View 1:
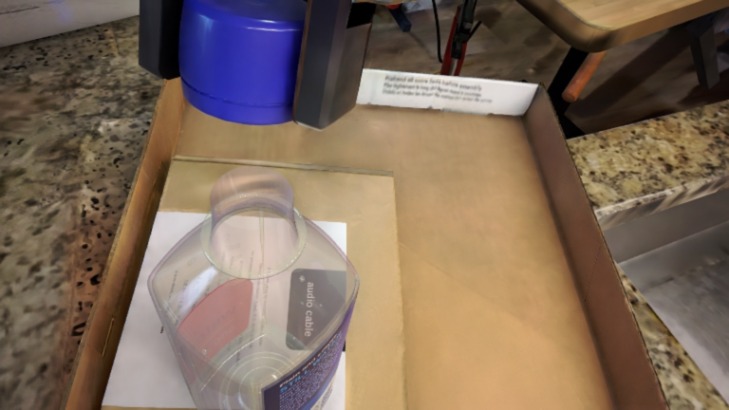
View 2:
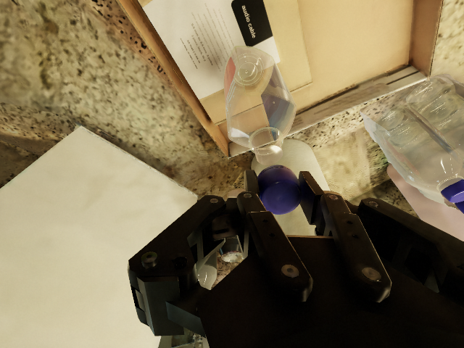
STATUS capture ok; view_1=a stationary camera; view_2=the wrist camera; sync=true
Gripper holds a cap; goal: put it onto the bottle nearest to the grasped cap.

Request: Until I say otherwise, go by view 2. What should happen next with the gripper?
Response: Tilt the cap's rear end 18.5 deg farther from the camera, pivoting on its leading end. Shift the cap 3.5 mm farther from the camera. Then push it straight on.
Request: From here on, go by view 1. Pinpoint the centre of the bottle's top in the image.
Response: (252, 195)
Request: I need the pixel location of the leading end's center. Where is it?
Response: (249, 97)
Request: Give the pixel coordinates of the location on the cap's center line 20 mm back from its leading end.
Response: (255, 10)
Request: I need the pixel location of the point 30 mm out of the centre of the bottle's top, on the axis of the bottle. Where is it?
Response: (247, 116)
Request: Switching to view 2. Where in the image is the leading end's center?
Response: (275, 182)
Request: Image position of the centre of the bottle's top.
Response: (269, 155)
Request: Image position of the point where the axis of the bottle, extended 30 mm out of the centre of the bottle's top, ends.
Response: (276, 182)
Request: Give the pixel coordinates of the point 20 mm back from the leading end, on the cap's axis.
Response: (280, 197)
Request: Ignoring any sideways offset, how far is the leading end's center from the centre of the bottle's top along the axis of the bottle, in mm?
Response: 32.8 mm
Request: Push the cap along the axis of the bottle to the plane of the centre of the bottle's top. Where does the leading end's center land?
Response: (268, 152)
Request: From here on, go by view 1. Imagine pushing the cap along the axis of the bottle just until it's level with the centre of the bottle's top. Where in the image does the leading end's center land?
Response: (253, 186)
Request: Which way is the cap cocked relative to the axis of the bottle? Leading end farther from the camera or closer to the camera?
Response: Closer
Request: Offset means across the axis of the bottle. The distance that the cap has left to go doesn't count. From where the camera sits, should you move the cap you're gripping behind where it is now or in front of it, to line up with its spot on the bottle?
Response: In front
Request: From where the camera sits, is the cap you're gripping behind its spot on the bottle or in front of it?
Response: Behind
